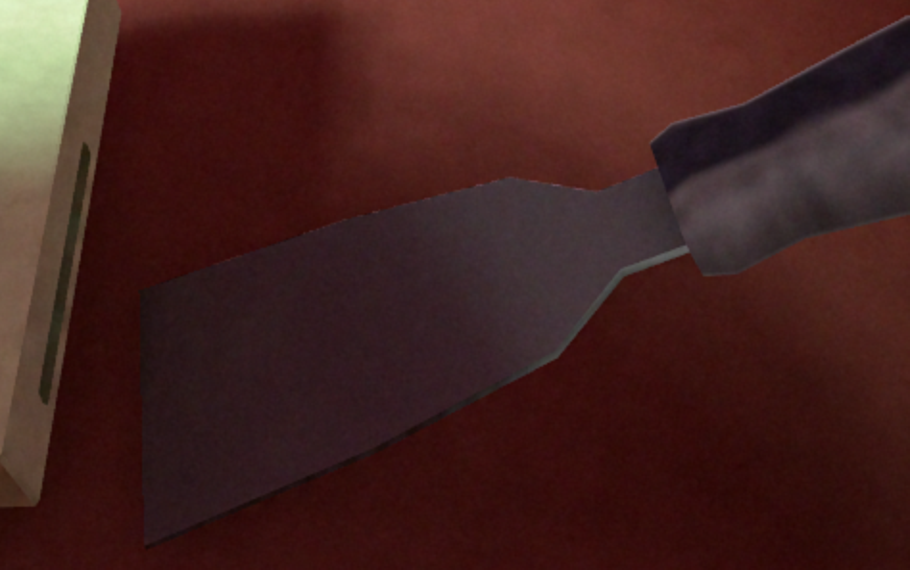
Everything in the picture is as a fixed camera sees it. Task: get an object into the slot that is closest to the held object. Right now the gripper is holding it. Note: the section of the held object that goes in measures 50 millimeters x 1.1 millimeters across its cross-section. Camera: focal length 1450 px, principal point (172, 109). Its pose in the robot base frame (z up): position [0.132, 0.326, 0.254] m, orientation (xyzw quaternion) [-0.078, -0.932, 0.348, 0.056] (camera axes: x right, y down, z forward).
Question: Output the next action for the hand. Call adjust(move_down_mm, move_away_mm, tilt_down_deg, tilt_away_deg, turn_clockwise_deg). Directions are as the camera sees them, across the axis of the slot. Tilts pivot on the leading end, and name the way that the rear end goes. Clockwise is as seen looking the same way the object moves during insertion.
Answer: adjust(-25.2, 5.4, 16, 9, -1)
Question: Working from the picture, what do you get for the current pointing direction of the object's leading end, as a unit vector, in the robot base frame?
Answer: [0.81, -0.09, -0.57]
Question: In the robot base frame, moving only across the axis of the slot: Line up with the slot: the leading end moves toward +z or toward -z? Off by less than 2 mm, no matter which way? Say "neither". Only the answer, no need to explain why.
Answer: +z
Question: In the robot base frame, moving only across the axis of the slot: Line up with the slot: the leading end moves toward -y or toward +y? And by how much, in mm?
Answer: -y, 24 mm
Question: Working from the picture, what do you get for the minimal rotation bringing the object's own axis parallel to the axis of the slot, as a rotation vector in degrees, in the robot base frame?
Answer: [-7, -15, -8]
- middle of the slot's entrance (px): (66, 265)
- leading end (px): (143, 410)
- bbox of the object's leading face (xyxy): [139, 290, 147, 548]
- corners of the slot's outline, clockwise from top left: (83, 137), (91, 153), (47, 409), (37, 395)
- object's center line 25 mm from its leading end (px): (274, 360)
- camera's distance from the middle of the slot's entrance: 25.5 cm
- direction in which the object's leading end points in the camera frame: [-0.85, 0.39, 0.36]
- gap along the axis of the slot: 14 mm
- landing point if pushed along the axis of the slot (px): (63, 414)
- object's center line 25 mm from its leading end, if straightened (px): (290, 403)
